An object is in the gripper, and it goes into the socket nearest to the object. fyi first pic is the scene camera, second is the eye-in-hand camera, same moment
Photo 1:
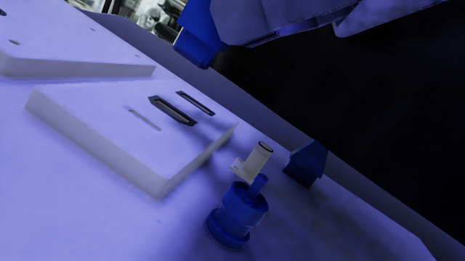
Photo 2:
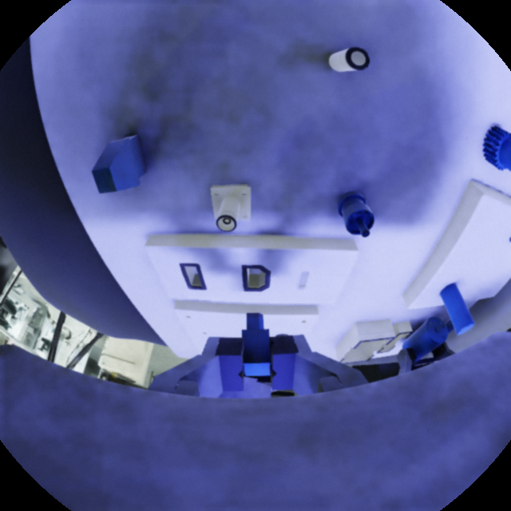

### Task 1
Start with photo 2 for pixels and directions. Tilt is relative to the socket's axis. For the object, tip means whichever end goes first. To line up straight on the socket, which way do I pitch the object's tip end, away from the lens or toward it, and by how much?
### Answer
Toward the lens, 2°

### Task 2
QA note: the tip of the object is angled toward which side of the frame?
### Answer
Left

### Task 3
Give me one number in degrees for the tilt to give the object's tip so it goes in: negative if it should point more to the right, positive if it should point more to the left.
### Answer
-4°

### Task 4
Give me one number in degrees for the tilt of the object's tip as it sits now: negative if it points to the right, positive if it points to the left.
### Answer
+4°

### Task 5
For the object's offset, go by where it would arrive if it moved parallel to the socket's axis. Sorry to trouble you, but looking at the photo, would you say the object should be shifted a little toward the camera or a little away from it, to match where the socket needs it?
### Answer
toward

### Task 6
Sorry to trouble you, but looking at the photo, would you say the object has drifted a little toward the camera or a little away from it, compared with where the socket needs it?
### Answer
away
